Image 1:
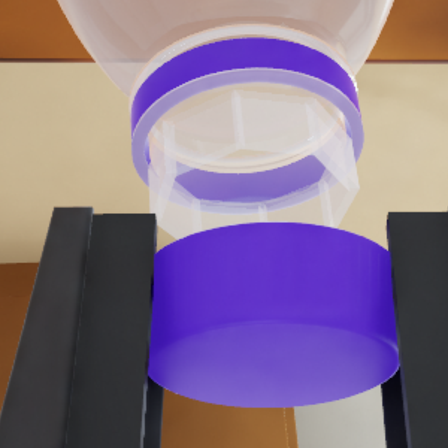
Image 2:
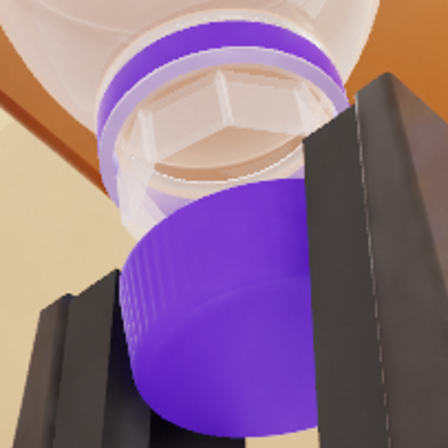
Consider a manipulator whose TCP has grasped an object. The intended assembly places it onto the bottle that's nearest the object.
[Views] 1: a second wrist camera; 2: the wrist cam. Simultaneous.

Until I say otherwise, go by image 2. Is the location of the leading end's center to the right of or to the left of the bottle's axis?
right
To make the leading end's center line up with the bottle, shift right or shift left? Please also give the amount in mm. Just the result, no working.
1.5 mm left
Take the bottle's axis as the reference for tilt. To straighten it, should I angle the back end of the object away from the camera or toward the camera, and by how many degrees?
Toward the camera, 7 degrees
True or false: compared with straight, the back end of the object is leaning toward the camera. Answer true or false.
false
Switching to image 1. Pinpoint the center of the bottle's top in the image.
(254, 204)
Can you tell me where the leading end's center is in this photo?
(272, 280)
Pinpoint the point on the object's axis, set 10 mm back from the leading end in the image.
(273, 355)
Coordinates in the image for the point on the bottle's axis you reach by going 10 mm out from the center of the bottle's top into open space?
(261, 270)
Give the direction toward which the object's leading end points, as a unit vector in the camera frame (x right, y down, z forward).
[-0.03, -0.89, 0.46]
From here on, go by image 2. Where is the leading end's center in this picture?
(266, 271)
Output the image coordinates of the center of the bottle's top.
(239, 203)
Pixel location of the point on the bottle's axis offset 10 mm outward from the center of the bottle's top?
(251, 266)
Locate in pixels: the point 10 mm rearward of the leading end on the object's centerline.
(281, 347)
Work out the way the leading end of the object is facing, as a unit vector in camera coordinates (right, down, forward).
[-0.18, -0.69, 0.70]
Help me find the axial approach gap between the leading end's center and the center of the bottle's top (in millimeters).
11.0
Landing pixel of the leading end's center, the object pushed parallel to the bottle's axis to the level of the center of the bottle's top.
(252, 201)
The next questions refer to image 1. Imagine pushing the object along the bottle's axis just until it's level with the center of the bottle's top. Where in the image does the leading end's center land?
(264, 207)
